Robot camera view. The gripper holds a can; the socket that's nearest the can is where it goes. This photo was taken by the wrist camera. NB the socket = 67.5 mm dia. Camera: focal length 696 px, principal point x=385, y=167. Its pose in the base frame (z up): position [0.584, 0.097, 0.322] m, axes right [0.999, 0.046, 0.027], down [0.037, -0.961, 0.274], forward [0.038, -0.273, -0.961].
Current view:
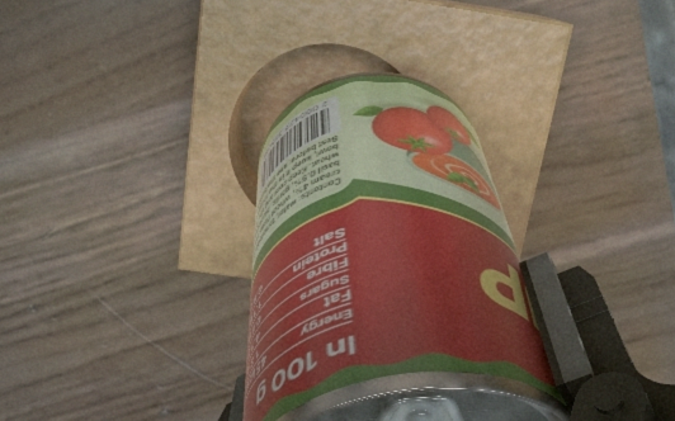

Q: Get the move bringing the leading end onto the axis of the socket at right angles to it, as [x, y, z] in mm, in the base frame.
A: [-13.2, -1.5, 0.0]
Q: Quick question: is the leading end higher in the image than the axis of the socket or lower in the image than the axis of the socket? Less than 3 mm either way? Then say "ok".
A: ok
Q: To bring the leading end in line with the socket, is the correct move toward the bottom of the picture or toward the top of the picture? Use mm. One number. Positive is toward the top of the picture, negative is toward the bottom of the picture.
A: -0.9
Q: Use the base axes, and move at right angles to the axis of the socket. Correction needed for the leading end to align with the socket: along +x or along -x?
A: -x
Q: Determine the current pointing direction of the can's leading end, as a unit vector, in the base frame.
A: [-0.10, 0.39, -0.92]
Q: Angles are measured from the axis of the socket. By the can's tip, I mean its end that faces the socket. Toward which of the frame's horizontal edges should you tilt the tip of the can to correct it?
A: Toward the bottom edge
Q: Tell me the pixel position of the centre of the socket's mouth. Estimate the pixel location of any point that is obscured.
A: x=329, y=145
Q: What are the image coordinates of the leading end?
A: x=369, y=159
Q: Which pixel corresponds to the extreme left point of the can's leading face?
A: x=263, y=165
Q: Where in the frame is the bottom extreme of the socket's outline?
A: x=331, y=239
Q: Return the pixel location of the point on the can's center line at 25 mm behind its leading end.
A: x=377, y=215
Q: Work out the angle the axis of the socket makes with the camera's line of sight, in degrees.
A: 14.4
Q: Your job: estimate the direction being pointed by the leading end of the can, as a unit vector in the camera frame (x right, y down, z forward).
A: [-0.10, -0.63, 0.77]
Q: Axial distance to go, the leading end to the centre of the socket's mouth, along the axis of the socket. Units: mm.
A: Can't tell exactly when looking along the axis: probably 5 to 29 mm. A side view would help.
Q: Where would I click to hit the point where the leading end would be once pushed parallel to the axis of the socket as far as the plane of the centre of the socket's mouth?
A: x=369, y=142
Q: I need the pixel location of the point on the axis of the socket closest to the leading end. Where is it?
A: x=326, y=162
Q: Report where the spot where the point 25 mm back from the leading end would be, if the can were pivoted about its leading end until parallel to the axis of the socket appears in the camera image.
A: x=370, y=184
